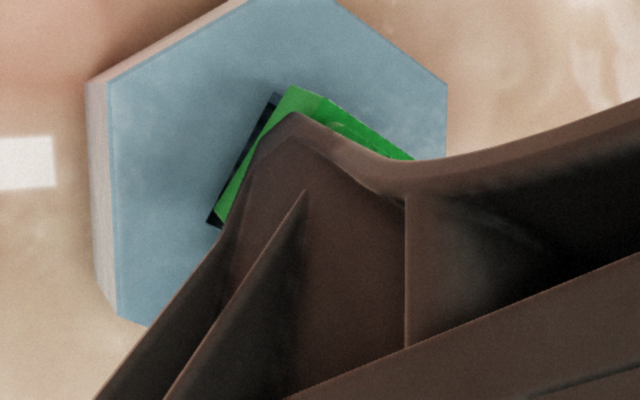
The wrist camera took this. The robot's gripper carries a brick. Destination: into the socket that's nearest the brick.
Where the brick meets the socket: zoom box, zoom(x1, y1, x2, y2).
zoom(110, 0, 490, 380)
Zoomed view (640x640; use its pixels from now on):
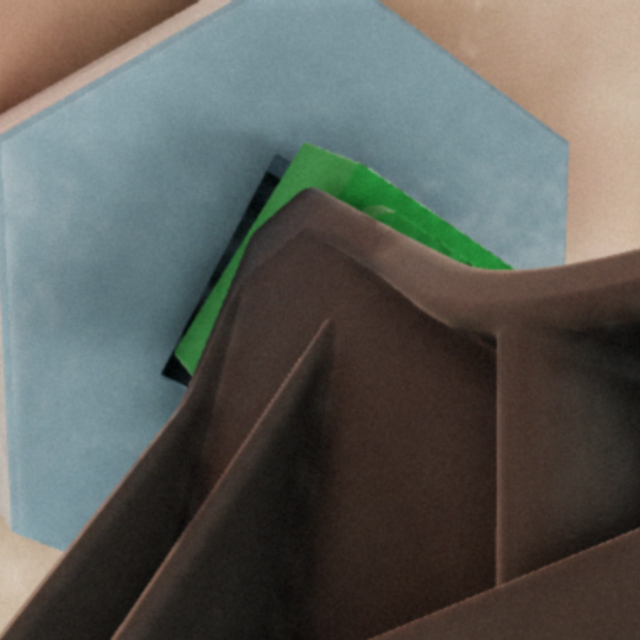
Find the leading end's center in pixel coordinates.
(334, 305)
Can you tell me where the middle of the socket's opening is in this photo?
(318, 319)
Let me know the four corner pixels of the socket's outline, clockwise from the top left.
(275, 152), (459, 268), (356, 473), (159, 377)
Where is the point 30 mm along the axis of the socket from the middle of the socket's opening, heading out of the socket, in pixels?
(429, 356)
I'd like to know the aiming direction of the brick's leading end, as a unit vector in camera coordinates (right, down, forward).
[-0.37, -0.28, 0.88]
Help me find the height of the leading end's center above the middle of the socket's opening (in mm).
3.2 mm
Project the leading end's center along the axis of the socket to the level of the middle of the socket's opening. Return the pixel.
(324, 302)
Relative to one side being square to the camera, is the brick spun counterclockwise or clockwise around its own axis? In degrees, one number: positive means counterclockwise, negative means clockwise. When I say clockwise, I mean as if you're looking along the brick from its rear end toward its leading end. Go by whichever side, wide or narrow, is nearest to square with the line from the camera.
+4
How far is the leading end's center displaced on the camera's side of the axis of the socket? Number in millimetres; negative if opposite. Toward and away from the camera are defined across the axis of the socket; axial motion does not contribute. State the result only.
-0.2
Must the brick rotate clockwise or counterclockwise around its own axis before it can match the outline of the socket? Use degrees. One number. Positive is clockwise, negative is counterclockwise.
-1
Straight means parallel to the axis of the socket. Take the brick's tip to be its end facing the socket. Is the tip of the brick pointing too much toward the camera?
No
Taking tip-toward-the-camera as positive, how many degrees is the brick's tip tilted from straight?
-2 degrees
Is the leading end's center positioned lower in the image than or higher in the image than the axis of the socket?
Higher
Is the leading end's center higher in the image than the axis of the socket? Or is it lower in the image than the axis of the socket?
Higher
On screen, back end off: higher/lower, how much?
Lower, 9°
